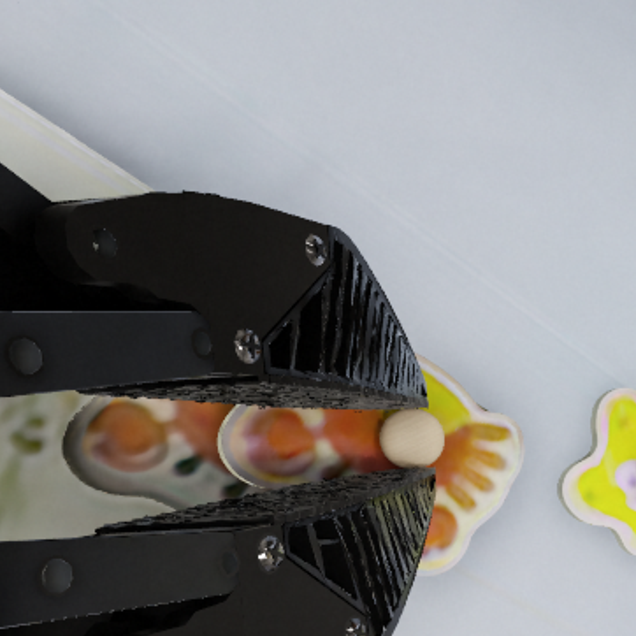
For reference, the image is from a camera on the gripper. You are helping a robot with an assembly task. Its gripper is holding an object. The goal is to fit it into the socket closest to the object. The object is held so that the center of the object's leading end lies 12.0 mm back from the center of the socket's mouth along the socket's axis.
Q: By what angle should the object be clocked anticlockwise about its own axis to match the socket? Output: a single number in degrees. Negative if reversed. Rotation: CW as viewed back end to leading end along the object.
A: 0.4
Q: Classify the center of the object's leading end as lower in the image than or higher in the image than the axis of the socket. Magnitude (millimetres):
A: 0.4 mm higher
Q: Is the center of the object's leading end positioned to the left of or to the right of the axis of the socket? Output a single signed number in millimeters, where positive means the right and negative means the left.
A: 24.1
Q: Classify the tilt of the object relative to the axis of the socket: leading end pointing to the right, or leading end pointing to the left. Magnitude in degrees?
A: 6.8° left
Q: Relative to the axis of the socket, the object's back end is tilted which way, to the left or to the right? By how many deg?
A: 6.8° right
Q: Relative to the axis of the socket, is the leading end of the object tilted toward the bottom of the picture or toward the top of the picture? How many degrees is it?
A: 0.2° up
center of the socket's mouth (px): (251, 446)
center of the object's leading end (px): (383, 444)
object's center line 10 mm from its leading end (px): (399, 444)
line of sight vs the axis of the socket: 5.5°
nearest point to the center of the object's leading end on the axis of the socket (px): (258, 446)
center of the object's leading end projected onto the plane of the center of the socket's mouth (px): (371, 445)
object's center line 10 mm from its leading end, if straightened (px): (394, 444)
